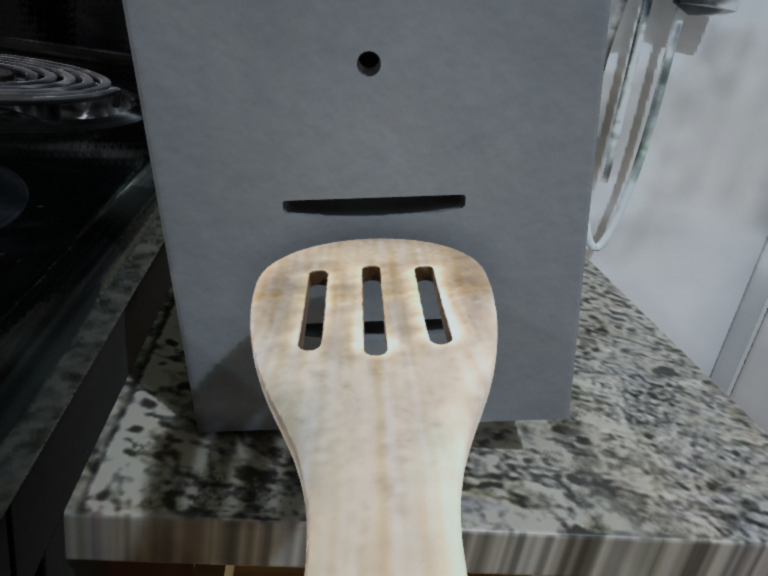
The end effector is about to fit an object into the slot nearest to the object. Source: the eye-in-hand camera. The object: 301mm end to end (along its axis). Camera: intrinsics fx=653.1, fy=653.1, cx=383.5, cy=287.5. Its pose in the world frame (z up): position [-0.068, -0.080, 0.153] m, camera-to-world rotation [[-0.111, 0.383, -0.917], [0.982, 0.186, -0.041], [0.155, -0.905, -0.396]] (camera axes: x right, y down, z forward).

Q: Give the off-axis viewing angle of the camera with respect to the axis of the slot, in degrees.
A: 17°

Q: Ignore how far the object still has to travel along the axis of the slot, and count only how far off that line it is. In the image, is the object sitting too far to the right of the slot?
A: No

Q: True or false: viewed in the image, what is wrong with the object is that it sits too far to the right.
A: False

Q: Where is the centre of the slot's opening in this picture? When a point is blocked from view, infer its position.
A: (374, 208)

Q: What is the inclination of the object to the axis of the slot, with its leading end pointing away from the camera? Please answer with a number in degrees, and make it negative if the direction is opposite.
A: 1

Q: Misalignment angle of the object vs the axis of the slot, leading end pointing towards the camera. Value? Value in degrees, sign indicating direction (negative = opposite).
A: -1

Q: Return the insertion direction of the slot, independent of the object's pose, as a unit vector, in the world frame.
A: [-0.99, -0.13, 0.00]

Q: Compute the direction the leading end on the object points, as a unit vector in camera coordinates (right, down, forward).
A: [-0.03, -0.38, 0.92]

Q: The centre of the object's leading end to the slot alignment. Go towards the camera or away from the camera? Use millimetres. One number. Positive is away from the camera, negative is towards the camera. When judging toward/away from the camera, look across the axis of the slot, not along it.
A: -6.6

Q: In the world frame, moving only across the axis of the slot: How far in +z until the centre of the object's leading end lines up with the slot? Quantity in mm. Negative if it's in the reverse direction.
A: 6.7

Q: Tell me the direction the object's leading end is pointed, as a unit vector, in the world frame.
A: [-0.99, -0.14, -0.03]

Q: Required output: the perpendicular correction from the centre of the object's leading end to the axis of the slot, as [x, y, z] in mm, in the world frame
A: [0.0, 0.4, 6.7]

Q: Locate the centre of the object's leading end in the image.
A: (370, 243)

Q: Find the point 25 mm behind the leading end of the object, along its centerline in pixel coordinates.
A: (371, 274)

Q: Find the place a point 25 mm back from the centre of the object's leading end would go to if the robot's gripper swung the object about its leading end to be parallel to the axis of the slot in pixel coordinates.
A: (370, 276)

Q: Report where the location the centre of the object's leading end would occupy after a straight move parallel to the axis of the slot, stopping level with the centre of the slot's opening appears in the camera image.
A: (370, 228)

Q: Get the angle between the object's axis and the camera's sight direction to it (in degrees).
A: 19°

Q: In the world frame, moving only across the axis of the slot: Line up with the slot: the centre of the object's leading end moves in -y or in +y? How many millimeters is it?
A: +y, 0.4 mm
